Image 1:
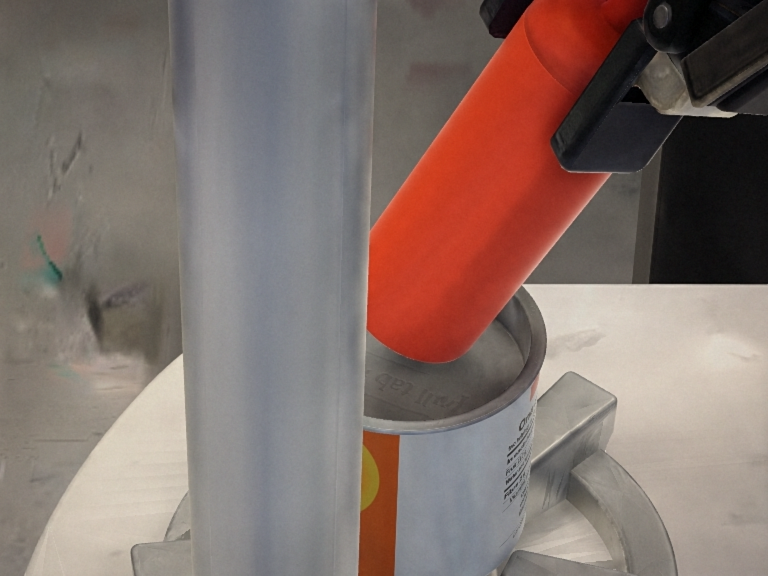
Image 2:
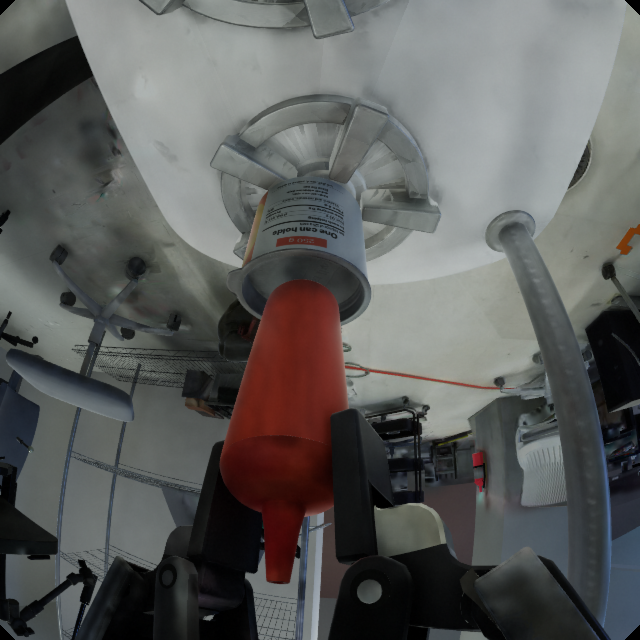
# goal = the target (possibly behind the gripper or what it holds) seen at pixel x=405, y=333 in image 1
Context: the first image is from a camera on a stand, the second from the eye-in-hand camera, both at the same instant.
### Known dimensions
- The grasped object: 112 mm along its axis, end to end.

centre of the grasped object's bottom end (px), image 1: (407, 307)
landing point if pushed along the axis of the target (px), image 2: (303, 296)
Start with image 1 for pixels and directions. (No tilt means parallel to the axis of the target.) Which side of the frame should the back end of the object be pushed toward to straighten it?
Left
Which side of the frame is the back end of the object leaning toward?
Right
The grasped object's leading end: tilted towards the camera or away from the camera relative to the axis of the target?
away
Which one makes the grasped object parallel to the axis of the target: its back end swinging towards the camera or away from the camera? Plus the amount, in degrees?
away, 4 deg
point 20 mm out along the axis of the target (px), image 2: (299, 333)
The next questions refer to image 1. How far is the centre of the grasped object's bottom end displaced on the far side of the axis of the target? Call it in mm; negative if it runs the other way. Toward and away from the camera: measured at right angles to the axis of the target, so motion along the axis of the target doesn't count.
-1
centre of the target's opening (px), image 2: (302, 297)
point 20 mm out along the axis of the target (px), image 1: (406, 266)
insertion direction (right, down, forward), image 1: [-0.01, 0.77, 0.64]
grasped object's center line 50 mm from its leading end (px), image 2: (294, 387)
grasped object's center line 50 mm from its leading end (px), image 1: (516, 162)
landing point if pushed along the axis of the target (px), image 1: (406, 334)
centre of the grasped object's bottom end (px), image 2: (302, 311)
